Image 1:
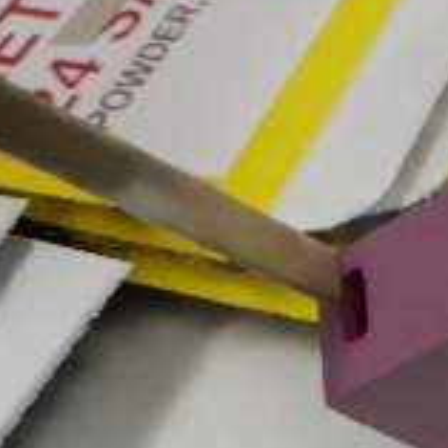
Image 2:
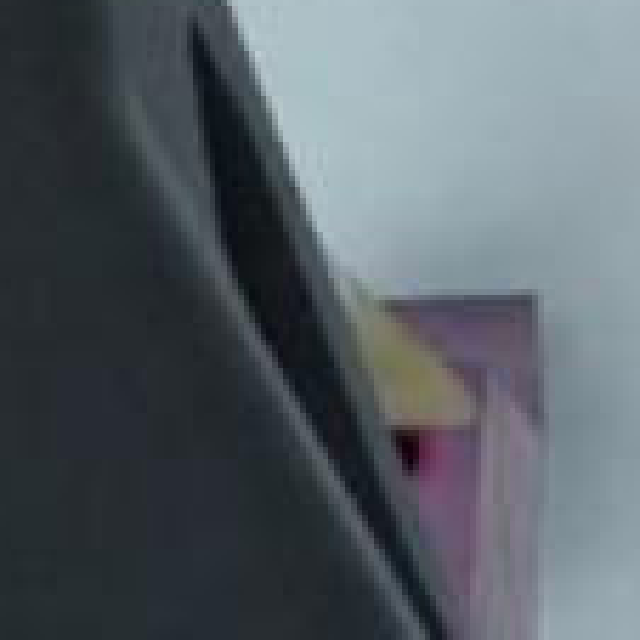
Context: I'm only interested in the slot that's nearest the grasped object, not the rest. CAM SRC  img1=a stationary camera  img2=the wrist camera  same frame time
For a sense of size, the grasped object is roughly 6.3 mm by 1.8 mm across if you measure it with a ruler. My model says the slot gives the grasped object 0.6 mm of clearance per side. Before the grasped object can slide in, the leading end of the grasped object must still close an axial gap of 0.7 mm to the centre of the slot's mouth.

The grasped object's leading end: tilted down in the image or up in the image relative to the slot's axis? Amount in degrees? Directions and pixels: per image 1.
2 deg up
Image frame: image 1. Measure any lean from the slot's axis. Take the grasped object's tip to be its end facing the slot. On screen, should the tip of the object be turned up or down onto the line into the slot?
down
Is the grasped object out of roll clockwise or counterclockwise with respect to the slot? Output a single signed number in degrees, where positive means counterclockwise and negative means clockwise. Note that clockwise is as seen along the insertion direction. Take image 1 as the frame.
1
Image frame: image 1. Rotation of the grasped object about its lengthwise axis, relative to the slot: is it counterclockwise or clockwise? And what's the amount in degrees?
1 deg counterclockwise
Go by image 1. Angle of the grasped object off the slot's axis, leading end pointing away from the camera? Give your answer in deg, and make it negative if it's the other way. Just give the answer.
2
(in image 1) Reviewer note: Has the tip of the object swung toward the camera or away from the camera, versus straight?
The tip has swung 2° away from the camera.
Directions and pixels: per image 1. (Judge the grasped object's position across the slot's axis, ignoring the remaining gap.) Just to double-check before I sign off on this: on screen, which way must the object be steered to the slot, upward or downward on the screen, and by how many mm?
Downward, 1 mm
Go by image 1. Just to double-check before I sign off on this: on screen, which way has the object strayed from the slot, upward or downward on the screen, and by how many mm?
Upward, 1 mm
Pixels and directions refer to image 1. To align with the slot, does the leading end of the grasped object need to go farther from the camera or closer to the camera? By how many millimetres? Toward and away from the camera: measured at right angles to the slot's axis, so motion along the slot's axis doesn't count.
4 mm closer
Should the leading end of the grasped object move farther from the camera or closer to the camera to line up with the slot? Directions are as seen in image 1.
Closer
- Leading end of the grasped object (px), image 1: (330, 277)
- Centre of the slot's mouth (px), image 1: (353, 305)
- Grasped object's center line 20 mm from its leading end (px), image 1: (165, 195)
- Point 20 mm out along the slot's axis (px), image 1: (188, 214)
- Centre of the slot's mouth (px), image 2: (349, 446)
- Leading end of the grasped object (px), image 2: (418, 408)
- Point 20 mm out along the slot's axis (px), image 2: (257, 354)
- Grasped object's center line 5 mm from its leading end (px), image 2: (394, 386)
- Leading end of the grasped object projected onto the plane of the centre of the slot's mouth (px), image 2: (421, 411)
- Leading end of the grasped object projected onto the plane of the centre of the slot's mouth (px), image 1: (336, 280)
